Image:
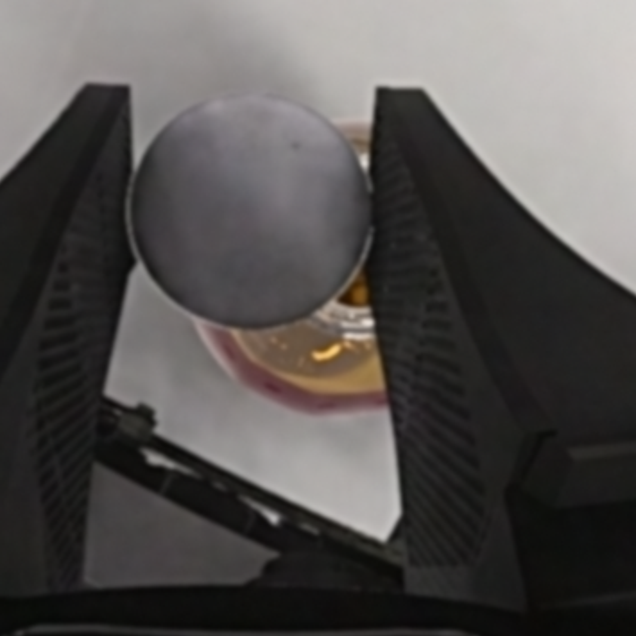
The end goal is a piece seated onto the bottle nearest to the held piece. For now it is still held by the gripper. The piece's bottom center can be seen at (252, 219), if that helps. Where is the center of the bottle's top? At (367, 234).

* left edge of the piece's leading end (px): (140, 215)
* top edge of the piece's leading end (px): (254, 110)
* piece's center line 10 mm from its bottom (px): (250, 210)
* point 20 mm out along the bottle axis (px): (382, 218)
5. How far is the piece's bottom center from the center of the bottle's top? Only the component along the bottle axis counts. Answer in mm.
Hard to tell when looking along the axis: probably 3 to 19 mm. A look from the side would help.
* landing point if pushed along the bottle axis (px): (254, 230)
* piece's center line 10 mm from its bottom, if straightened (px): (250, 210)
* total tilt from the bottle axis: 0.5°
